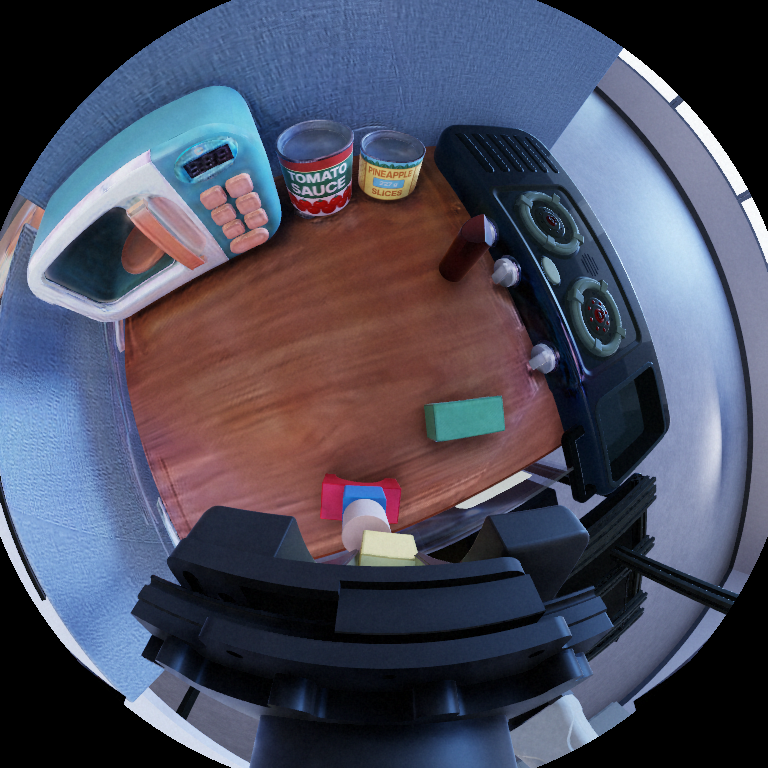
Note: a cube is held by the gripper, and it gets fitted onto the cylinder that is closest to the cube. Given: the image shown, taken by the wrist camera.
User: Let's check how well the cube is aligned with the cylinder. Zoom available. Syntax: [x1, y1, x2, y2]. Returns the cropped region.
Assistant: [310, 460, 460, 610]
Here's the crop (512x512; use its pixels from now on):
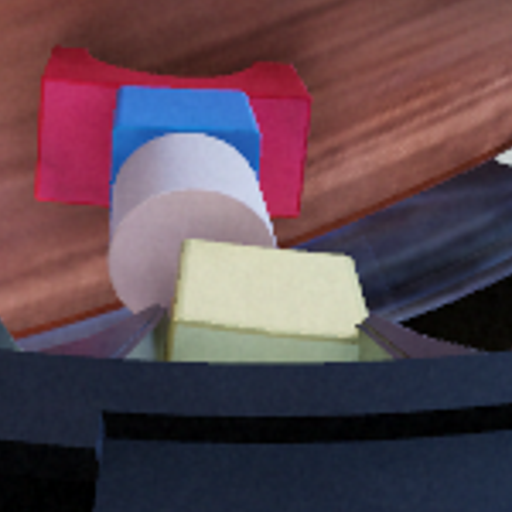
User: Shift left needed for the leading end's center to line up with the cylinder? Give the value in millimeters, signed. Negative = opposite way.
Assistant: 8.3
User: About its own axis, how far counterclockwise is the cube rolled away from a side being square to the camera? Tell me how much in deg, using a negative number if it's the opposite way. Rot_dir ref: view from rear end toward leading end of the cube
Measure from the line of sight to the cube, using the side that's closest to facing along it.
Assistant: -8
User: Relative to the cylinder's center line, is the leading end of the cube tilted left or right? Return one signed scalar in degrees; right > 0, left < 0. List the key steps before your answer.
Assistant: Leading end at (255, 323)
10 mm back along its center line: (255, 352)
If it were straight, that would be at (262, 352)
The difference has a component of 6.5 px left
At about 6.33 px/mm, that's 6.5 / 6.33 = 1.0 mm
Its rear end leans asin(1.0 / 10) = 6° that way, so its leading end points right
Answer: 6
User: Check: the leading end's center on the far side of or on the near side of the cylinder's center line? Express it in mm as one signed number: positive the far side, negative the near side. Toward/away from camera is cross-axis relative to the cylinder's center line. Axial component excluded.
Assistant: 11.9
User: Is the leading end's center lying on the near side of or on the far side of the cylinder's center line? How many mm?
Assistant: 11.9 mm to the far side
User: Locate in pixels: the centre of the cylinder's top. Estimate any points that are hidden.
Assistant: (193, 264)
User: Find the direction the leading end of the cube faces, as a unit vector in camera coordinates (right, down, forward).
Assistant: [0.00, 0.07, 1.00]
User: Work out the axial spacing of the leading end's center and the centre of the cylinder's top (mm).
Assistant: 3.0
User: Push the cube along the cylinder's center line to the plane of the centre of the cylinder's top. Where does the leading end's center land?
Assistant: (253, 315)
